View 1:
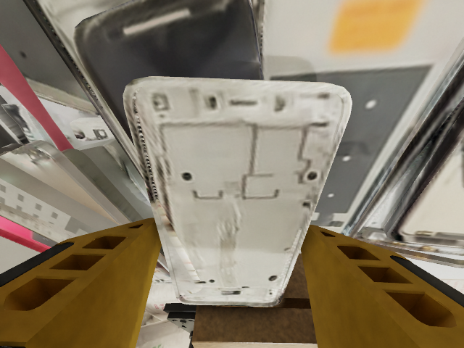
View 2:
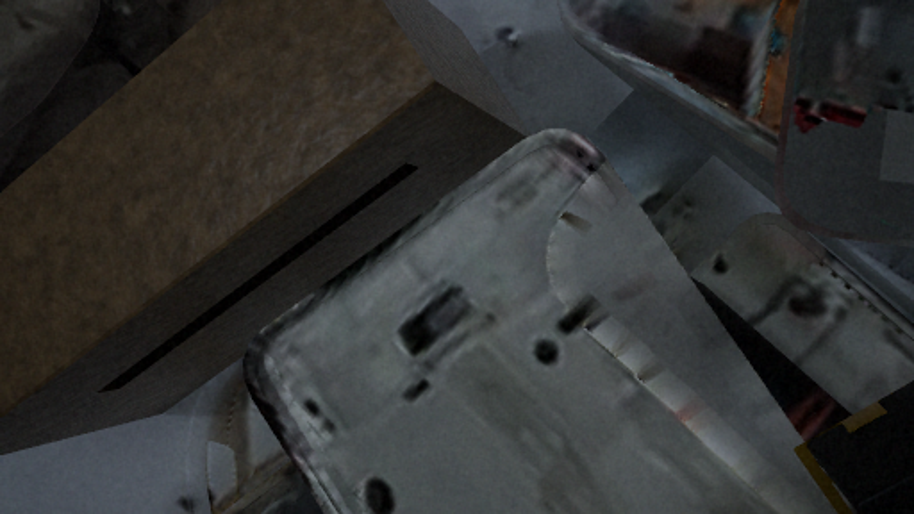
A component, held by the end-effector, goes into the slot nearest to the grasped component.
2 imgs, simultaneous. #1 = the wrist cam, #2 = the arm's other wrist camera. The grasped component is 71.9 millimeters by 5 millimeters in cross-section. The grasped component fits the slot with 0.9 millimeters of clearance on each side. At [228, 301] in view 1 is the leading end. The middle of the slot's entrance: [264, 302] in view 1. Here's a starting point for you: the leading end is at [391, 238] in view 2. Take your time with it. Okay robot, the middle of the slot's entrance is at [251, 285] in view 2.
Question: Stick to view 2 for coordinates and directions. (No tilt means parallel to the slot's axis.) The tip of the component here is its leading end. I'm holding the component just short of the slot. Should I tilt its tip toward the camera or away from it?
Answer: Away from the camera.
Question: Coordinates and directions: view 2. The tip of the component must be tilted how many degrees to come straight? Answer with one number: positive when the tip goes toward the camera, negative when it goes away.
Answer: -4.8°
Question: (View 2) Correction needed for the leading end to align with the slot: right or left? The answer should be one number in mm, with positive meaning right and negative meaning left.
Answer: -24.5
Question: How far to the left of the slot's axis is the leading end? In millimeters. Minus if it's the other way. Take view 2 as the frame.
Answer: -24.5
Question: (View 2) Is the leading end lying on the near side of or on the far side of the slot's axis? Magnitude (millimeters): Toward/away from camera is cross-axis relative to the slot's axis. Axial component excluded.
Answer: Near side, 13.3 mm
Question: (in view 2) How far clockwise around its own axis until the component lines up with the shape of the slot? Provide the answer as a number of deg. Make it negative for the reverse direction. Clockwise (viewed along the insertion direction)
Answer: -0.4
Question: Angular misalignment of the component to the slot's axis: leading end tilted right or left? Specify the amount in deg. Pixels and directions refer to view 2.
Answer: Left, 2.3°
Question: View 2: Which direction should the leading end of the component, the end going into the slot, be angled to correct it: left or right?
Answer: right
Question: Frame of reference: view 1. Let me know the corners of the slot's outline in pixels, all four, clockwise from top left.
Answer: [216, 296], [310, 298], [313, 308], [216, 306]
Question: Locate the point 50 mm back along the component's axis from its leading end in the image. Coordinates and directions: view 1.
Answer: [230, 260]
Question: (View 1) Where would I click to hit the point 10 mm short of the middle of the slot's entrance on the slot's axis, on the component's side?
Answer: [266, 297]
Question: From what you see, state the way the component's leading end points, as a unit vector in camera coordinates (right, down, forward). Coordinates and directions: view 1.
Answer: [-0.03, 0.85, 0.53]
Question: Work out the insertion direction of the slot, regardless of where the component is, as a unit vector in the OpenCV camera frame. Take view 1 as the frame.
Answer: [-0.04, 0.80, 0.60]
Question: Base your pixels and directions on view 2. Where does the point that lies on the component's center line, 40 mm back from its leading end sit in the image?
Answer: [527, 443]
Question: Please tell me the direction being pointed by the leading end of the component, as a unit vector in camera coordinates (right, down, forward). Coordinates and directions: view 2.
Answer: [-0.55, -0.83, 0.09]
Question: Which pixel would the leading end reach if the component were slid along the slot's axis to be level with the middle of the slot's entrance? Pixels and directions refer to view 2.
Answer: [364, 194]
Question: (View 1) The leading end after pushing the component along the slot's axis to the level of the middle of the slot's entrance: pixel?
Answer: [228, 306]
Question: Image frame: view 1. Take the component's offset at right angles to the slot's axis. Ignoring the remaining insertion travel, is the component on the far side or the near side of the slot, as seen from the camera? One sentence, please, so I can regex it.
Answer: It is on the near side.
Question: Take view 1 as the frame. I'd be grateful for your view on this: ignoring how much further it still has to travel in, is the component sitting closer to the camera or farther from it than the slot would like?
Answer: closer
